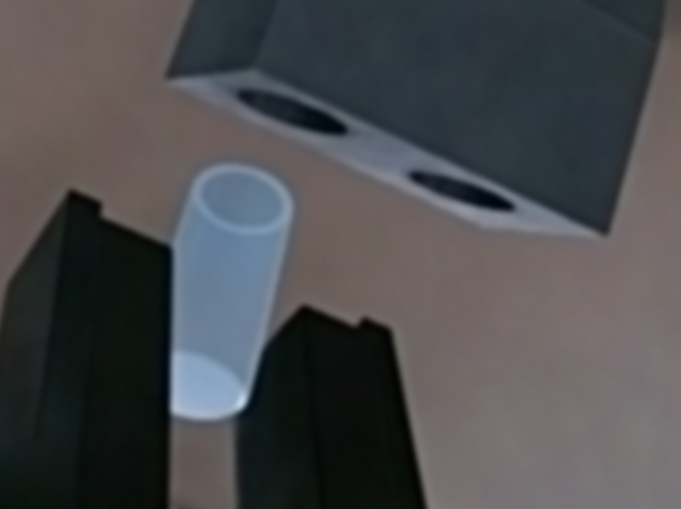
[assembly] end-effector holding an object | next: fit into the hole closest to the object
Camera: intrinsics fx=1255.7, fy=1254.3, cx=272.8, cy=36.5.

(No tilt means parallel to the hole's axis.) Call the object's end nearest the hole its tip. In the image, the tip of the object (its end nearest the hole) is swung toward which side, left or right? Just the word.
left
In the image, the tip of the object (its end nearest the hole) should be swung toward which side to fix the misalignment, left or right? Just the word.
right
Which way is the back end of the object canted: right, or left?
It's canted right.
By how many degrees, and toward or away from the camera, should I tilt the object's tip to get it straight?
32 degrees, toward the camera.
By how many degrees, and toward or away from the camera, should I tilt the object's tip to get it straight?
32 degrees, toward the camera.
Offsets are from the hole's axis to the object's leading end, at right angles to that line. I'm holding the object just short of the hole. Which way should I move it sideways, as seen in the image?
Right.
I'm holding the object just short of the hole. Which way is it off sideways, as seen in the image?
Left.
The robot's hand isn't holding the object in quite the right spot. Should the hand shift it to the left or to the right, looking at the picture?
It should shift it to the right.
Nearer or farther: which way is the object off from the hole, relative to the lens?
Farther
